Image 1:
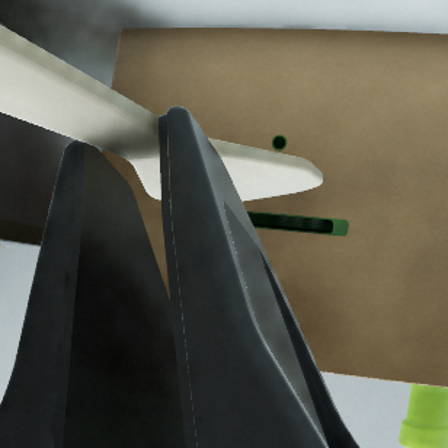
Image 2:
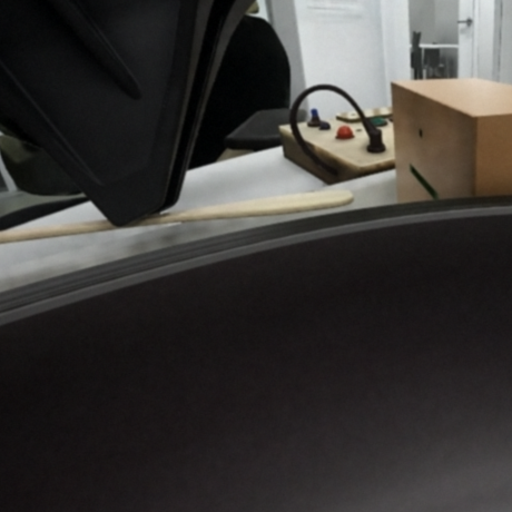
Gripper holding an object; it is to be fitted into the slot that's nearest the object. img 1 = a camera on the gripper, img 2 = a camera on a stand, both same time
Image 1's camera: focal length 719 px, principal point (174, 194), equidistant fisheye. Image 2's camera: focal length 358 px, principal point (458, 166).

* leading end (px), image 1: (258, 193)
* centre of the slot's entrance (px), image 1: (270, 221)
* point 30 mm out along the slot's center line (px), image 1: (235, 205)
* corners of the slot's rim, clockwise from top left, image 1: (212, 209), (333, 220), (332, 233), (210, 222)
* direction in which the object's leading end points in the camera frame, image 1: [0.34, 0.11, 0.93]
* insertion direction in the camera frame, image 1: [0.35, 0.13, 0.93]
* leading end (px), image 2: (352, 195)
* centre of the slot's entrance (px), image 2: (422, 180)
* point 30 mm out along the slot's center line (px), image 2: (339, 192)
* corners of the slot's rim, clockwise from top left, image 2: (411, 165), (434, 190), (434, 199), (411, 172)
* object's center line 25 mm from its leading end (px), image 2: (275, 204)
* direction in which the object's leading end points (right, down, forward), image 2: [0.93, -0.09, 0.37]
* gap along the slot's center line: 26 mm
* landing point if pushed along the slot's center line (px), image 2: (420, 185)
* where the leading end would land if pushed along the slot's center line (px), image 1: (285, 208)

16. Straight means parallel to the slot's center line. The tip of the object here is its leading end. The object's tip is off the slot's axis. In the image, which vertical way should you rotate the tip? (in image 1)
Down

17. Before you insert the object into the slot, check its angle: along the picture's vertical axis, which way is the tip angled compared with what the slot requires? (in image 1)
Up

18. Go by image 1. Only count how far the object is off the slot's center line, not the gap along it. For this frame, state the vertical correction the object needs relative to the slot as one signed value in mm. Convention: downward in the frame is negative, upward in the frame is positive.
-3 mm

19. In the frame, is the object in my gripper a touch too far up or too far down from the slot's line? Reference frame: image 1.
up

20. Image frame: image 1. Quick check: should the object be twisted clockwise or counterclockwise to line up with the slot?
clockwise

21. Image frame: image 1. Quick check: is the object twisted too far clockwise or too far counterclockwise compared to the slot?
counterclockwise

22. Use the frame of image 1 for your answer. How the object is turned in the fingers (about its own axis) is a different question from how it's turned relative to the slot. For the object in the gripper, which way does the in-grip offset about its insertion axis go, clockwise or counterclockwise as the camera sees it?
clockwise

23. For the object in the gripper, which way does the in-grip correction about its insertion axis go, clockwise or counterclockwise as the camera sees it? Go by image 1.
counterclockwise
